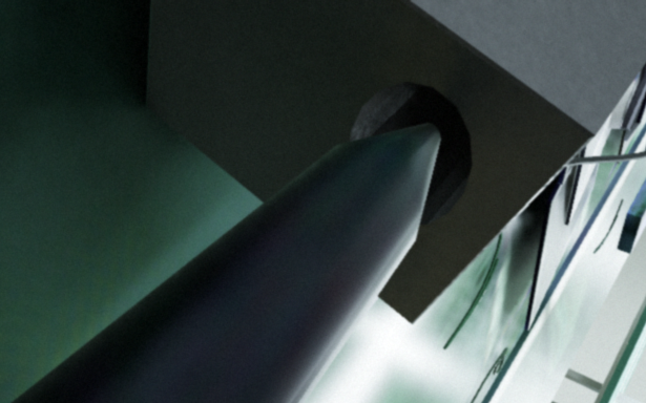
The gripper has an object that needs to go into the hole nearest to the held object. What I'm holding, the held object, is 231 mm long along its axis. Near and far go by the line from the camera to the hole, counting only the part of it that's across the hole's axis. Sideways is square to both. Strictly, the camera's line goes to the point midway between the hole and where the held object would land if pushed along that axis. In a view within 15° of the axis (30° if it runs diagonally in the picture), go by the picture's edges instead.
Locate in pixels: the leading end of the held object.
[426, 139]
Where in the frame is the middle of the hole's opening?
[405, 160]
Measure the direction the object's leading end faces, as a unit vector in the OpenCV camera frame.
[0.59, -0.61, 0.53]
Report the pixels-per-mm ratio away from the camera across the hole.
3.4
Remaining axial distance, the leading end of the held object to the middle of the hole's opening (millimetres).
5.3 mm
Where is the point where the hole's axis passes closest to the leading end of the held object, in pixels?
[391, 176]
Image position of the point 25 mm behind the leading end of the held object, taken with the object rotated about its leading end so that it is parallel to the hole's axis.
[343, 227]
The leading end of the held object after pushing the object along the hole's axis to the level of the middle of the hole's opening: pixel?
[441, 123]
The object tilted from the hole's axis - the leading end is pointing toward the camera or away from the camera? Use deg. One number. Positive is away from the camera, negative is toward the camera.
-1
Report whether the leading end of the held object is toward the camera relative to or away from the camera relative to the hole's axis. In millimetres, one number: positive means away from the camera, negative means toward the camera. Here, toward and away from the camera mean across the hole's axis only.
-14.0
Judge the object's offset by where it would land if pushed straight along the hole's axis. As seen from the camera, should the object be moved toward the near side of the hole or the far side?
far
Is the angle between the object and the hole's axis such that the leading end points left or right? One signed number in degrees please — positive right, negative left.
-1
